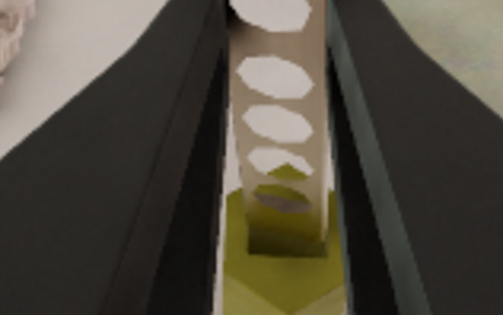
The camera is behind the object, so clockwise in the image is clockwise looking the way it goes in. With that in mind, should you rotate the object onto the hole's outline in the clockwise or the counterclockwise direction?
Rotate it in the counterclockwise direction.
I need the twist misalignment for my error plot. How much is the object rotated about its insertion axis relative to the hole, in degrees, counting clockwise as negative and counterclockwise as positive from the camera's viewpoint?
-11.6°
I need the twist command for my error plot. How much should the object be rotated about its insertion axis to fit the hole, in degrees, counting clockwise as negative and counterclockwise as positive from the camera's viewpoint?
11.6°
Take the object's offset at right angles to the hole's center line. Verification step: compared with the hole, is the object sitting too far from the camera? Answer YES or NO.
YES
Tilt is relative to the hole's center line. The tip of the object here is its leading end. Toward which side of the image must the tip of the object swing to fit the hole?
Left
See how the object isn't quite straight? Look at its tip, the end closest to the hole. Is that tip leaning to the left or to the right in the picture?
Right
